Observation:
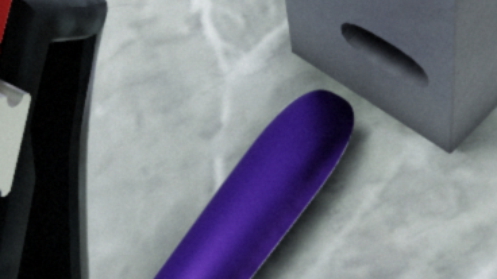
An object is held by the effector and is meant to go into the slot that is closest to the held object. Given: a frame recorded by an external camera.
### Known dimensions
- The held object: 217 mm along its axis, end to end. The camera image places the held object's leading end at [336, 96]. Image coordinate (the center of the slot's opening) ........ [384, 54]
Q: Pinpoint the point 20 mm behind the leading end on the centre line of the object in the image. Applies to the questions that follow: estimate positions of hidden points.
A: [282, 167]

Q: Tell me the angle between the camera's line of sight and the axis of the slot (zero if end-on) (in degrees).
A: 61 degrees

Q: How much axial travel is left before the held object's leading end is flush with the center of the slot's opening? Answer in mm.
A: 7 mm

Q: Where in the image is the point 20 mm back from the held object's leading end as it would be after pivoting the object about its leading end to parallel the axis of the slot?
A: [270, 159]

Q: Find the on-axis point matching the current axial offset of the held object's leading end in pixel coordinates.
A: [360, 77]

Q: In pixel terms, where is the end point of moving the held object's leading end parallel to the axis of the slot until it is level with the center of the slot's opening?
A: [359, 74]

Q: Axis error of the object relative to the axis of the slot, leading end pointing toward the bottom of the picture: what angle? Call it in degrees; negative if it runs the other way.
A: -8

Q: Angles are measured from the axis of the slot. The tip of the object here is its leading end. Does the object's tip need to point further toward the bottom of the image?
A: Yes

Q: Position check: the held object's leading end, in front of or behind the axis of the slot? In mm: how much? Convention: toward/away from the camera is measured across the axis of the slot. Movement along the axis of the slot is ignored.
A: behind, 14 mm

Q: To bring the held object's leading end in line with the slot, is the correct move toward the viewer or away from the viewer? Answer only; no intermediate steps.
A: toward

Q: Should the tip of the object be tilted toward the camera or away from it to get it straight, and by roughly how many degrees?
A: Toward the camera, 4°

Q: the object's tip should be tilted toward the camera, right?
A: yes

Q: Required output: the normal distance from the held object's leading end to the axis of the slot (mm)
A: 14 mm
